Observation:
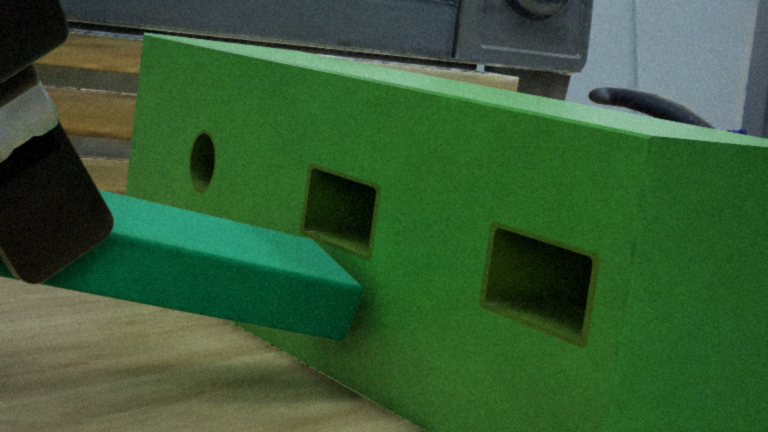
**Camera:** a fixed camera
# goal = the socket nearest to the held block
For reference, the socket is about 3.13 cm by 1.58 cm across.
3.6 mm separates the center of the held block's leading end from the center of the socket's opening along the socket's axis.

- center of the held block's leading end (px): (329, 289)
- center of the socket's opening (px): (338, 210)
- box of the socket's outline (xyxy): [303, 167, 376, 256]
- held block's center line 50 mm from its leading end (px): (134, 248)
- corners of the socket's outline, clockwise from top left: (311, 167), (376, 188), (367, 256), (303, 231)
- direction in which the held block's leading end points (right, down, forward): [0.82, 0.21, 0.54]
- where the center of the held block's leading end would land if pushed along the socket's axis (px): (342, 290)

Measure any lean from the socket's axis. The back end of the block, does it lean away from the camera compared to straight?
No

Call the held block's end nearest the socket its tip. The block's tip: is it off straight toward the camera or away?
Away, by 2°.

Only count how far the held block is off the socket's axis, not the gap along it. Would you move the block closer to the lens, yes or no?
No

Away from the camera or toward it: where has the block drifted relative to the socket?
Toward it

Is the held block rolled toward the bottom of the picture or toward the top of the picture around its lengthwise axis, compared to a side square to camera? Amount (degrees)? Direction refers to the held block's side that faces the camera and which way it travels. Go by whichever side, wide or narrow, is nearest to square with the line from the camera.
down, 18 degrees

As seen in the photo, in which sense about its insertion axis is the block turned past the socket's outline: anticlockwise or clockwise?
clockwise

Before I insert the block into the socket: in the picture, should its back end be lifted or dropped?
Dropped

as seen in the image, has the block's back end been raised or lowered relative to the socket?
it's been raised.

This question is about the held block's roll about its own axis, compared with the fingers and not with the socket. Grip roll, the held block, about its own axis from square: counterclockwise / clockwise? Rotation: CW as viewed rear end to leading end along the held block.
clockwise
